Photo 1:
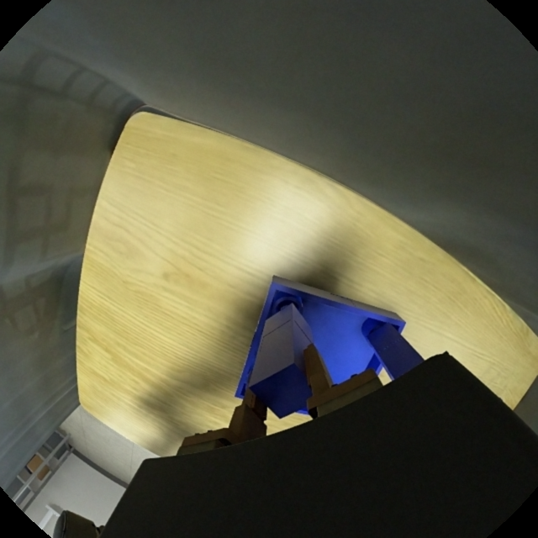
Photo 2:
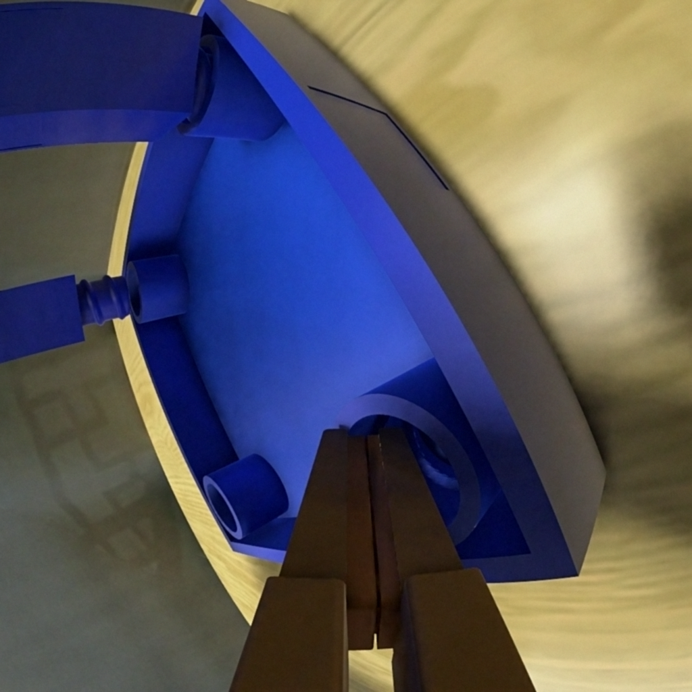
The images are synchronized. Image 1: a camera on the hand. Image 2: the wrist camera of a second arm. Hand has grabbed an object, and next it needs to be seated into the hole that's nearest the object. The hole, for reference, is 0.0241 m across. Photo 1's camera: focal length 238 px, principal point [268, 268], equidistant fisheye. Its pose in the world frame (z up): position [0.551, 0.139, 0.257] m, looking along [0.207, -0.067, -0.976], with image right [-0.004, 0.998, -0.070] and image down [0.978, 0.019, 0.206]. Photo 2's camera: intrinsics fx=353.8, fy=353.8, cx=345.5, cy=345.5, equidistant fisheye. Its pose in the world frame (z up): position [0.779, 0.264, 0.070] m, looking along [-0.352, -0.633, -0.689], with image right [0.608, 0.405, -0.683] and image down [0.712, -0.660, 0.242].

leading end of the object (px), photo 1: [288, 314]
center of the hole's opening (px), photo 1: [287, 311]
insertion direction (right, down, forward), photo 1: [0.07, -0.21, 0.98]
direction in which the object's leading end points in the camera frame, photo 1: [0.08, -0.17, 0.98]
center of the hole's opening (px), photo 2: [133, 292]
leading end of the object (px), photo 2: [125, 295]
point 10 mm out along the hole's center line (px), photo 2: [115, 296]
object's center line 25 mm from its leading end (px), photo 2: [78, 305]
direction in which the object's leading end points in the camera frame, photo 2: [0.71, -0.22, 0.67]
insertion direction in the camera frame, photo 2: [0.68, -0.24, 0.69]
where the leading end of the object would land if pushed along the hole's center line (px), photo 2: [134, 293]
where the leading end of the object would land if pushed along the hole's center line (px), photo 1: [288, 312]

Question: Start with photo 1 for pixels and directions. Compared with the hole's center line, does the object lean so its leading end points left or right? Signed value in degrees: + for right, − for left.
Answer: 0.7

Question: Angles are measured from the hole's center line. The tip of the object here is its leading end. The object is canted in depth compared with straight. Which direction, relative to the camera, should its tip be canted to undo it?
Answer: Toward the camera
